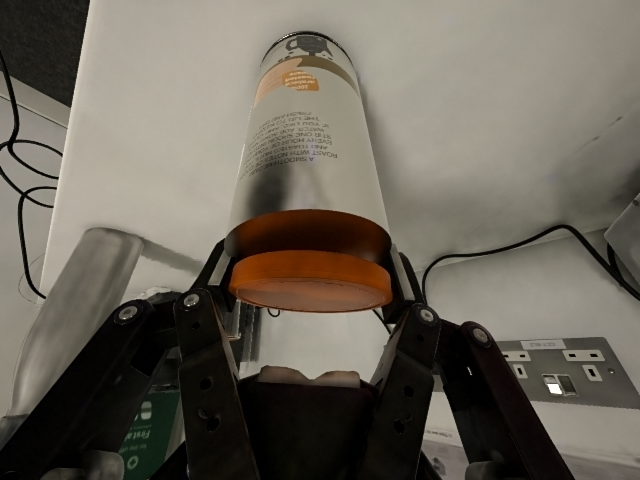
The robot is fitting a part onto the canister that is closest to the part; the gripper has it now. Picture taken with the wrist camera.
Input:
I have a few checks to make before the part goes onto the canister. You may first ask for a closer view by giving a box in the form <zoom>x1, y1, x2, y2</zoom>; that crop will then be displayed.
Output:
<zoom>150, 120, 460, 430</zoom>
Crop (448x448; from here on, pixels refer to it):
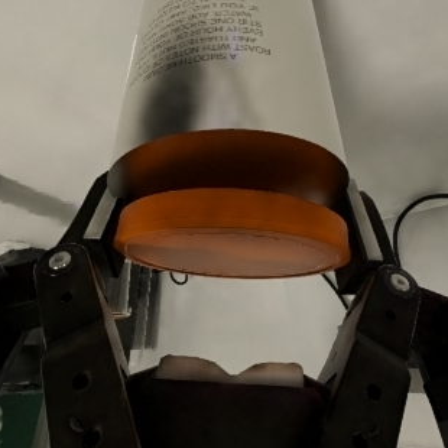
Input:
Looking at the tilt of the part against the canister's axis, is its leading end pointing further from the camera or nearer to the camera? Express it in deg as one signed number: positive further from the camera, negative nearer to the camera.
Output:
0
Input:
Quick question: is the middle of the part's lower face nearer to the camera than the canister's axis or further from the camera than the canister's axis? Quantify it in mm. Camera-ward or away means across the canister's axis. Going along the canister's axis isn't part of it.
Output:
16.2 mm further
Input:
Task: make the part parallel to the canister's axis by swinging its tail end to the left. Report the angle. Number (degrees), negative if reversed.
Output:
-4
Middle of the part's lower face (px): [234, 233]
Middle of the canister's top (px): [230, 196]
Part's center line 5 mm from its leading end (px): [233, 247]
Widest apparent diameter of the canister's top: 243 px
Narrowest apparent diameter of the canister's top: 102 px
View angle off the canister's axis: 67°
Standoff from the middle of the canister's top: 7.0 mm
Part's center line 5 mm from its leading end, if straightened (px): [234, 247]
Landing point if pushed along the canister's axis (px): [233, 214]
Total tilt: 4°
